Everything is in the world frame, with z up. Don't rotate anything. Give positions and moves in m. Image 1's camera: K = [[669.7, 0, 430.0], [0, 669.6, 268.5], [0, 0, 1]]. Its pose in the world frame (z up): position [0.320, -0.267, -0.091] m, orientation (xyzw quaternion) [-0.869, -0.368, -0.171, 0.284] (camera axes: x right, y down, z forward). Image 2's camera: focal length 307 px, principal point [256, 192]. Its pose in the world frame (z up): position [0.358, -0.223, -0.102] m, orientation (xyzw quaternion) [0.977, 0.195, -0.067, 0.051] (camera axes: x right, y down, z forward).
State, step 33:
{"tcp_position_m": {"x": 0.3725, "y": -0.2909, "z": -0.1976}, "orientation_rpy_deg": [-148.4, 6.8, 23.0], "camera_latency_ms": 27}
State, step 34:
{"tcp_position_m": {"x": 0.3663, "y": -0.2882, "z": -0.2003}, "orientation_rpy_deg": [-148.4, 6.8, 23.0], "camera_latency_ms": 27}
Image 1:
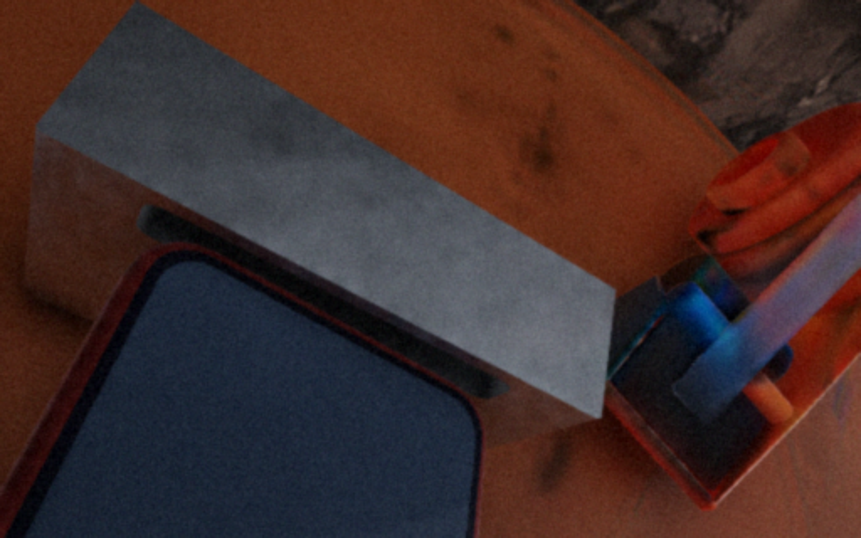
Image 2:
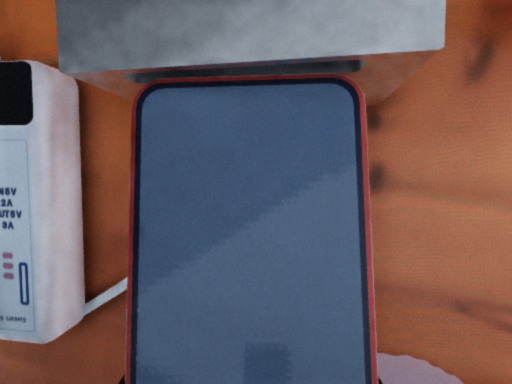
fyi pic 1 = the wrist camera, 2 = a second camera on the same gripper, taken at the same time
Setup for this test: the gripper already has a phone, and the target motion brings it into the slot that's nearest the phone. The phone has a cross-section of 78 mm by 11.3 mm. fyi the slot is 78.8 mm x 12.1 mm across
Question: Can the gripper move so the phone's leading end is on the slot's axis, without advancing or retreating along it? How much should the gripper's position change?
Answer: {"x": -0.0017, "y": -0.0007, "z": 0.0050}

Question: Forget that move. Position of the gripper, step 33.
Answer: {"x": 0.3725, "y": -0.2909, "z": -0.1976}
